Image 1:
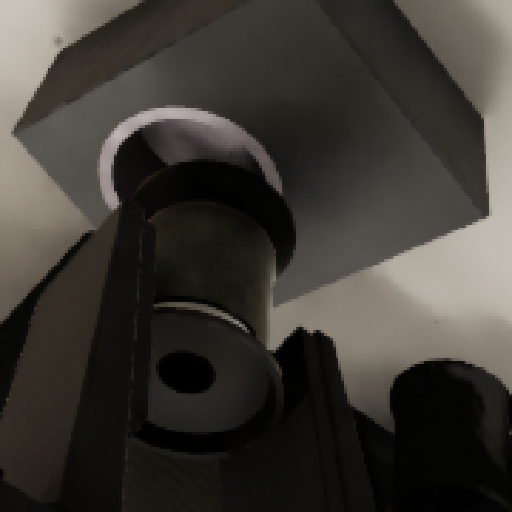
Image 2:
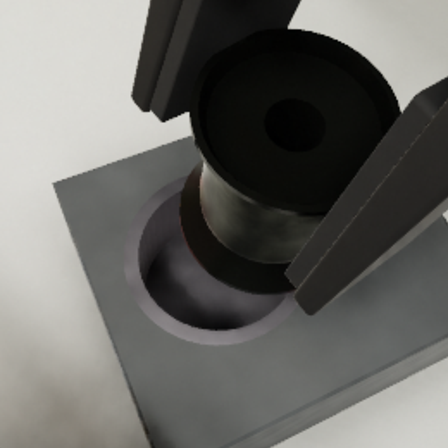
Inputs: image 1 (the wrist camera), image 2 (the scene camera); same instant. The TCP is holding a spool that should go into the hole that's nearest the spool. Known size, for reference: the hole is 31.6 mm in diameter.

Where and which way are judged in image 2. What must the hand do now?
Swing the spool's rear end 4° left, pivoting on its leading end. Shift the spool 8 mm left and 2 mm towards the camera. Then guide it straight in.
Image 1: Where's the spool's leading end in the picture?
[211, 228]
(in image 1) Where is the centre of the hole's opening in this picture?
[188, 185]
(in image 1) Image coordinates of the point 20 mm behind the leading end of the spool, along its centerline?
[196, 315]
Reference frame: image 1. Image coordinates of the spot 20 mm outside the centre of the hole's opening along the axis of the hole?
[165, 260]
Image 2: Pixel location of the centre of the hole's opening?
[219, 252]
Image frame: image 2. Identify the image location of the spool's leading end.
[264, 213]
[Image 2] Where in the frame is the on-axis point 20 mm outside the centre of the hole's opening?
[222, 205]
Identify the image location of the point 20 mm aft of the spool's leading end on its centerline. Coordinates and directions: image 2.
[282, 161]
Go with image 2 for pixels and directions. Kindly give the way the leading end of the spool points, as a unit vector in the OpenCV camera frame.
[-0.18, 0.49, 0.85]
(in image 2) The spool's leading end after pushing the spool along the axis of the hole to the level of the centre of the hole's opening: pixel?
[259, 245]
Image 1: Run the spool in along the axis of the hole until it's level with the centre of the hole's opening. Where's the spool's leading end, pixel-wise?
[225, 176]
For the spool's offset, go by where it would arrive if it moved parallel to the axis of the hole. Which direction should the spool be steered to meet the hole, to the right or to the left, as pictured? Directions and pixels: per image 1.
It should be steered to the left.
